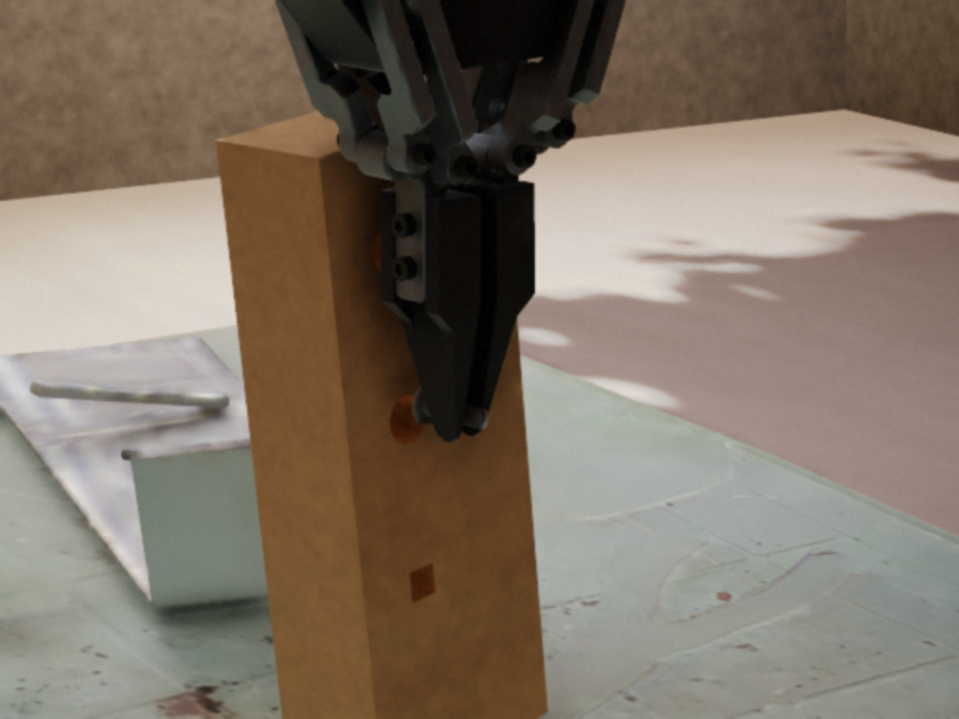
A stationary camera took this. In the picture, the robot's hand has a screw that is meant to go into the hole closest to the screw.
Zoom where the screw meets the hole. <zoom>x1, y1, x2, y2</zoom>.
<zoom>340, 330, 510, 500</zoom>
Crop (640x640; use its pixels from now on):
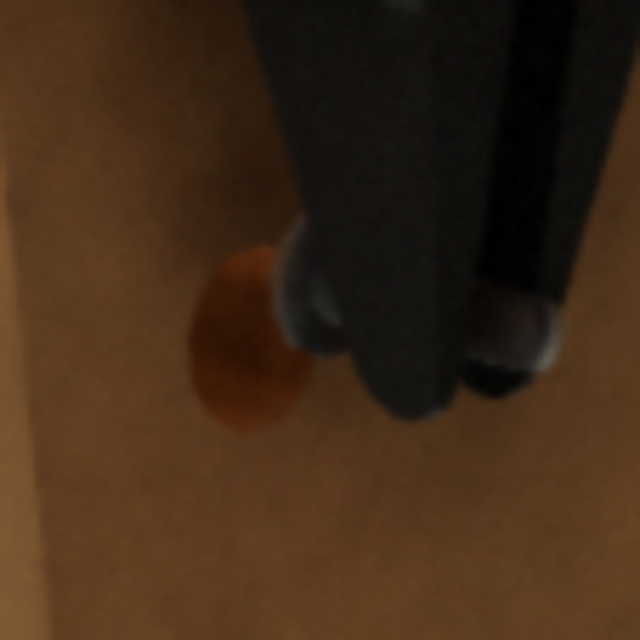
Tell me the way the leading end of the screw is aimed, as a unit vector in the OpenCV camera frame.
[-0.70, -0.17, 0.69]
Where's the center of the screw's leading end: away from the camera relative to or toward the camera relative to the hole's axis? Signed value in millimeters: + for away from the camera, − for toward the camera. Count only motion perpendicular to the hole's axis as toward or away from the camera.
-2.3
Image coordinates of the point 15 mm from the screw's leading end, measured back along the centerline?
[471, 319]
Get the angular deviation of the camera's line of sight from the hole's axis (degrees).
45°
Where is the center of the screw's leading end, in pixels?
[304, 276]
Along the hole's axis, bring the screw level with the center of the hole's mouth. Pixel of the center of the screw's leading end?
[248, 261]
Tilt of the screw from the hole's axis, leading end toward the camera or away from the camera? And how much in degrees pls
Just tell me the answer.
0°
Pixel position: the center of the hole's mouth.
[254, 339]
